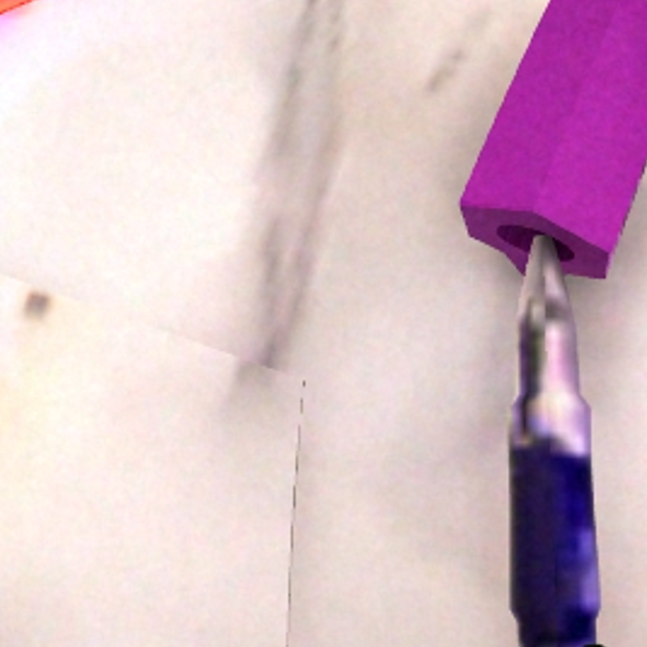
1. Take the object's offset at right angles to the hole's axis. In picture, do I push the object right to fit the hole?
No
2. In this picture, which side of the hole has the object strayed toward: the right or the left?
It has strayed toward the right.
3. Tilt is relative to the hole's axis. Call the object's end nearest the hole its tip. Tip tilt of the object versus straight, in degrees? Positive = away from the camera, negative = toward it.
+4°
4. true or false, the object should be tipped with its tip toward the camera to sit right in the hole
true
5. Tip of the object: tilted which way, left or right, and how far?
21° to the left
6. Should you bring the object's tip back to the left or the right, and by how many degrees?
The right, 21°
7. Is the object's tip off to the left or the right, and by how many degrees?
The left, 21°
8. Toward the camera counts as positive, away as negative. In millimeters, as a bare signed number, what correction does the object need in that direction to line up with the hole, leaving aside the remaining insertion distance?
-6.6
